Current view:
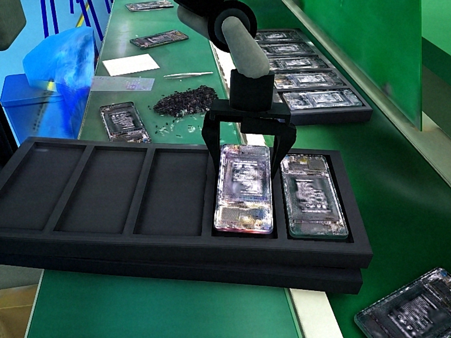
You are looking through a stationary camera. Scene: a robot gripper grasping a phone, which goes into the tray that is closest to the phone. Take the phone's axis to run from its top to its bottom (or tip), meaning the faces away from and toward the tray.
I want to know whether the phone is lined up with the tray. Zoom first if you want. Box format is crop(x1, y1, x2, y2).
crop(190, 120, 350, 280)
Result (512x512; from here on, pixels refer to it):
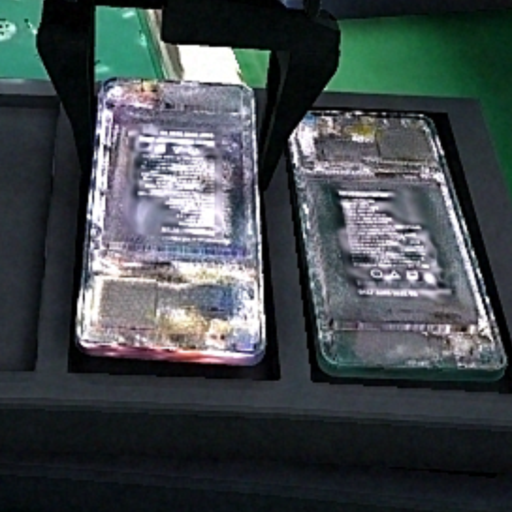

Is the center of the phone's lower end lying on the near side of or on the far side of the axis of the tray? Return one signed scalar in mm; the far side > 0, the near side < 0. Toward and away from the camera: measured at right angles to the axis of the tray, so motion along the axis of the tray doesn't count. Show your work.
Bottom at (173, 210), tray at (171, 221)
Gap along the axis ≈ 6.6 mm
Pushed straight in, it lands at (172, 221)
Its miss has a component of 0.1 px to the near side
Scale that way ≈ 1.52 px/mm
Offset = 0.1 / 1.52 = 0.1 mm
Answer: -0.1

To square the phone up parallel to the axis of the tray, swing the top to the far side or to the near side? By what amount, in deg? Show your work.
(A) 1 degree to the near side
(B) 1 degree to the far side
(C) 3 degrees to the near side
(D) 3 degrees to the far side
Bottom at (173, 210)
10 mm back along its center line: (174, 194)
If it were straight, that would be at (174, 193)
The difference has a component of 0.9 px to the near side
At about 1.52 px/mm, that's 0.9 / 1.52 = 0.6 mm
Its top leans asin(0.6 / 10) = 3° that way, so its bottom points to the far side
Answer: D

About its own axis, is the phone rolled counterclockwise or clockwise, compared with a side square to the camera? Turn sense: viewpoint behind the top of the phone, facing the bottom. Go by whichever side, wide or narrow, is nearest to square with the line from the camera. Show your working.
Across its bottom, its midline runs from (88, 205) to (258, 216)
Square to the camera, that would run from (88, 202) to (258, 219)
So it's rolled about 3° counterclockwise
Answer: counterclockwise

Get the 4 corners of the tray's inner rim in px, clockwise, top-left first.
(85, 97), (254, 105), (282, 383), (64, 372)

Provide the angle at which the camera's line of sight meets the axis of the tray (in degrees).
47 degrees

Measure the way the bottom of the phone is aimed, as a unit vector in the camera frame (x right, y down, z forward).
[-0.03, 0.73, 0.68]
